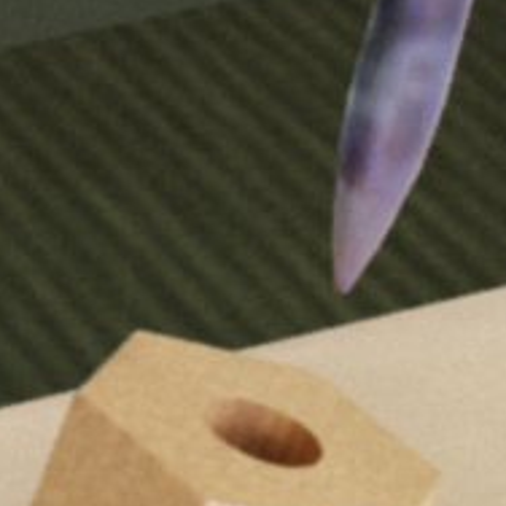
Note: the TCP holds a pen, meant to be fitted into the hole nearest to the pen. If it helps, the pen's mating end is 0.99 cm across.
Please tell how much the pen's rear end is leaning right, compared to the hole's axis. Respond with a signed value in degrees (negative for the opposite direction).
-6
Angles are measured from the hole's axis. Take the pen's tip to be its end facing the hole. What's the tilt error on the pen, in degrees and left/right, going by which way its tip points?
6° right
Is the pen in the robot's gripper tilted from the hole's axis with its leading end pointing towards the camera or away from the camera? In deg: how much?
0 degrees
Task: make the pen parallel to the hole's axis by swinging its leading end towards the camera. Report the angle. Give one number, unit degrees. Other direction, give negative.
0
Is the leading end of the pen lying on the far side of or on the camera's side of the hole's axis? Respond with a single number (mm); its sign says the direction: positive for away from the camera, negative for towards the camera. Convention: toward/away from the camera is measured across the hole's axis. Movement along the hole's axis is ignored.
6
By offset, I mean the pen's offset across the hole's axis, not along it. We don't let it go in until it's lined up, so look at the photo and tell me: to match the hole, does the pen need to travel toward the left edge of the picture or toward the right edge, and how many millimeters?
Toward the left edge, 2 mm
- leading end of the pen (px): [341, 289]
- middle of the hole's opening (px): [262, 432]
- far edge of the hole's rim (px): [272, 408]
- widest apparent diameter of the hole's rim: 128 px
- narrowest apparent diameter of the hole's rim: 53 px
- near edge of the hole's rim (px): [252, 457]
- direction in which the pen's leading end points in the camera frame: [-0.25, 0.90, 0.37]
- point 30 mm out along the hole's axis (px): [364, 184]
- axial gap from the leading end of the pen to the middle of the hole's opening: 16 mm
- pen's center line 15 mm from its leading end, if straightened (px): [392, 165]
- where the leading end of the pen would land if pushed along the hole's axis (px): [288, 417]
